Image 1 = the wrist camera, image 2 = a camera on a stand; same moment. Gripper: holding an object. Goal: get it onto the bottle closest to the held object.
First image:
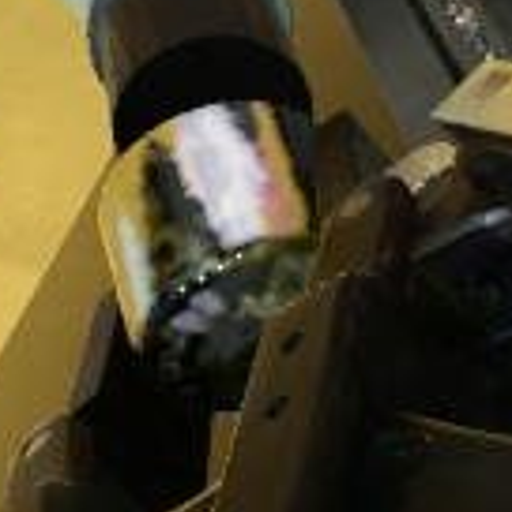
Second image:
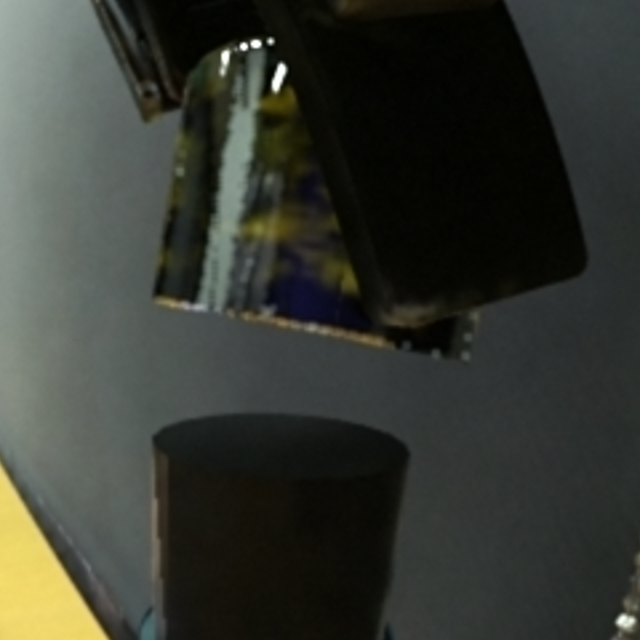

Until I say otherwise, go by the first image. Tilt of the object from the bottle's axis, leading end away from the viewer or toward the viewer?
toward

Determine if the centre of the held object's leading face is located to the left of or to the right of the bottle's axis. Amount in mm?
left, 2 mm

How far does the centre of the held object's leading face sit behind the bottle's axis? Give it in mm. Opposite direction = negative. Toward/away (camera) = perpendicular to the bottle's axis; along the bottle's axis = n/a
4

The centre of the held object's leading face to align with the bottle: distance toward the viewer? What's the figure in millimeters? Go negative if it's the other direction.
4
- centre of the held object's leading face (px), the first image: [220, 195]
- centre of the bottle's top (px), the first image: [213, 124]
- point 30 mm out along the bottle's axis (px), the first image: [244, 238]
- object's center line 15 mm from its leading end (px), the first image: [245, 264]
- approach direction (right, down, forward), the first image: [-0.17, -0.62, 0.76]
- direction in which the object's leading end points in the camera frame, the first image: [-0.26, -0.71, 0.66]
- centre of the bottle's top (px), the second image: [280, 437]
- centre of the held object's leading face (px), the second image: [310, 330]
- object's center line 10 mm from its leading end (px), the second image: [325, 250]
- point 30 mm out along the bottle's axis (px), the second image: [284, 203]
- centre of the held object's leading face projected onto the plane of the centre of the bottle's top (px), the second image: [306, 444]
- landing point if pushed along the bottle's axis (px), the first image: [207, 145]
